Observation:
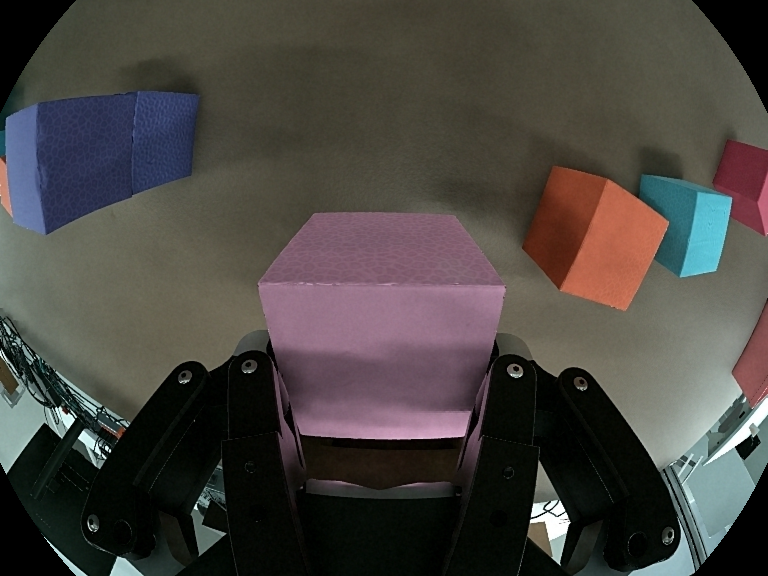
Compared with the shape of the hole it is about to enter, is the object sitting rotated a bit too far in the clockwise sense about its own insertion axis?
No
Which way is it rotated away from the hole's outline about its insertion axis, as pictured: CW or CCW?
CCW
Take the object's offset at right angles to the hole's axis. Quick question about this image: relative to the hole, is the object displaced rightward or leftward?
It's displaced leftward.
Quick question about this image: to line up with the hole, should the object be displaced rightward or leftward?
It should be displaced rightward.
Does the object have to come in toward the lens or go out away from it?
out
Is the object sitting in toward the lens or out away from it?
in
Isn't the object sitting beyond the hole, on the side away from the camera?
No
